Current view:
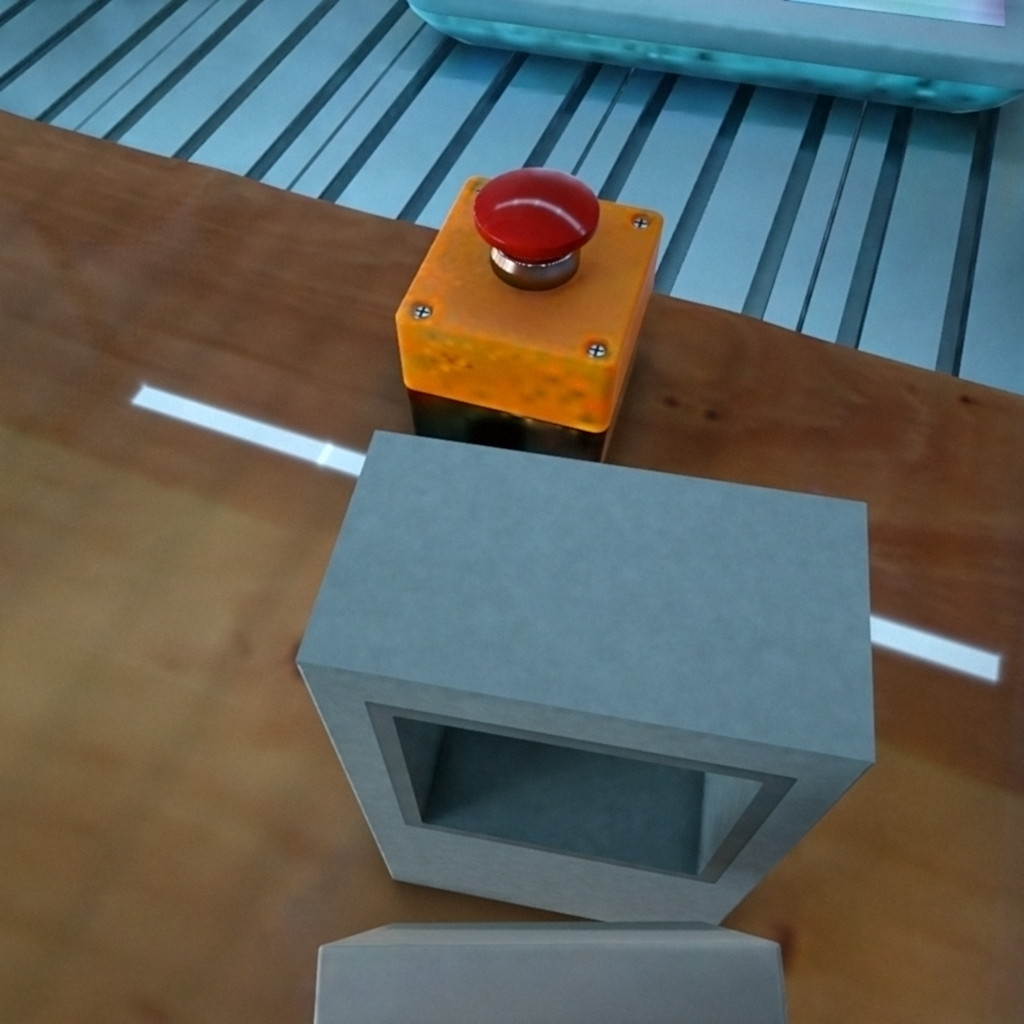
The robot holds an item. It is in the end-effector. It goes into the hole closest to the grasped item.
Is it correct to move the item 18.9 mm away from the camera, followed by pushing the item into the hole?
Not yet. Tilt the item's rear end 11° left and 13° towards the camera, pivoting on its leading end. Then make that move, and push it straight in.
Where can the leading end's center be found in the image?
(547,930)
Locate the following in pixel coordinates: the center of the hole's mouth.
(565,806)
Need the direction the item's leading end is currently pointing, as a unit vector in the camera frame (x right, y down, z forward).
[-0.01, -0.93, 0.37]
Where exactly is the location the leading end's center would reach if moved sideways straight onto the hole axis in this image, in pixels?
(542,951)
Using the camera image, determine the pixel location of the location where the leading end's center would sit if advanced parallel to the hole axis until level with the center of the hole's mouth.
(571,773)
